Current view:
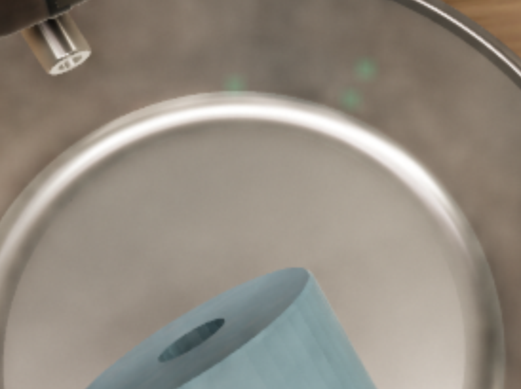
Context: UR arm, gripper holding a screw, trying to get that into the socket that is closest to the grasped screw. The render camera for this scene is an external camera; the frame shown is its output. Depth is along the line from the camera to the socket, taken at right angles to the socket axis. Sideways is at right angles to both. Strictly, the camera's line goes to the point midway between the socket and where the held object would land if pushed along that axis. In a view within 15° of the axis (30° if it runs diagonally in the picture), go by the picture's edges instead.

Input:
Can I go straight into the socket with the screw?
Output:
No. Tilt the screw's back end 9 degrees to the near side, pivoting on its leading end. Shift the screw 0.40 cm left. Then slide it straight in.
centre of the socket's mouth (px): (191, 339)
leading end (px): (70, 62)
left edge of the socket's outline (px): (157, 360)
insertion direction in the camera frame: [0.47, 0.87, 0.14]
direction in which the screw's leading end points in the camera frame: [0.54, 0.84, -0.01]
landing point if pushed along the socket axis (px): (221, 320)
